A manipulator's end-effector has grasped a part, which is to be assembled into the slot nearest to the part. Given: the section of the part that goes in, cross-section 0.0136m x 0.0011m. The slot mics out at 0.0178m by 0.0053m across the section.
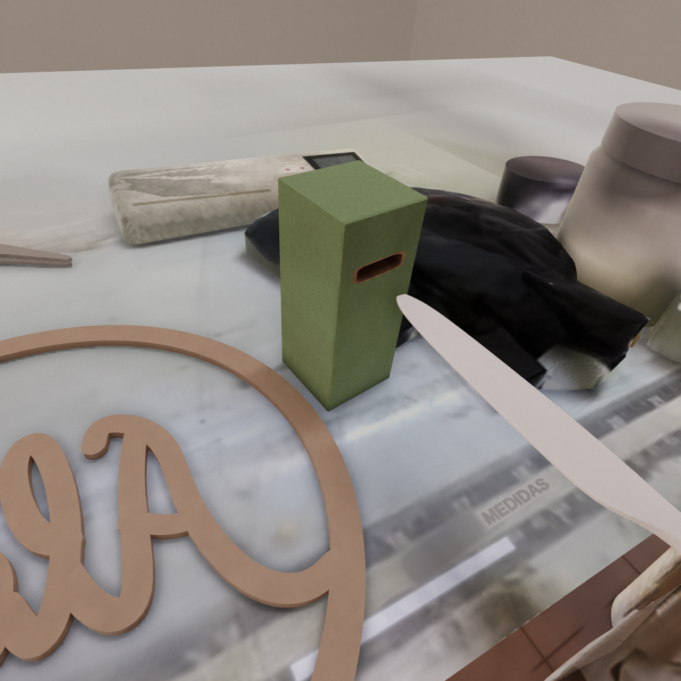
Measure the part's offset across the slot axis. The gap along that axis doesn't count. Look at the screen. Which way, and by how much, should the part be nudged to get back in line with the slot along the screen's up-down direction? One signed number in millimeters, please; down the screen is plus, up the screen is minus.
-3.1 mm

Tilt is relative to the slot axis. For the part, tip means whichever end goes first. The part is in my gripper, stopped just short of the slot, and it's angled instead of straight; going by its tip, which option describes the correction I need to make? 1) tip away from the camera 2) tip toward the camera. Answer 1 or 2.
1

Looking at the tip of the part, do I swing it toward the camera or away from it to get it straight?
Away

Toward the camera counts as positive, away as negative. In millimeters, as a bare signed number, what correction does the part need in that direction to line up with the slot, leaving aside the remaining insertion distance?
2.9

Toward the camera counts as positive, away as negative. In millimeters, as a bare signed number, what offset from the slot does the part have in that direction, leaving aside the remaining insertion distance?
-2.9

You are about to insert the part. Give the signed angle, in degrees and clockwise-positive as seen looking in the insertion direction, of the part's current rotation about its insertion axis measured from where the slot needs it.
+12°

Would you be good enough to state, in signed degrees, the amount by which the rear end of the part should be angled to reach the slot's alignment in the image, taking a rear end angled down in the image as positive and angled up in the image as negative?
-4°

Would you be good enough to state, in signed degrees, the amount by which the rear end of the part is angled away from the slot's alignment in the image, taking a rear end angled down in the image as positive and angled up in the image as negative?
+4°
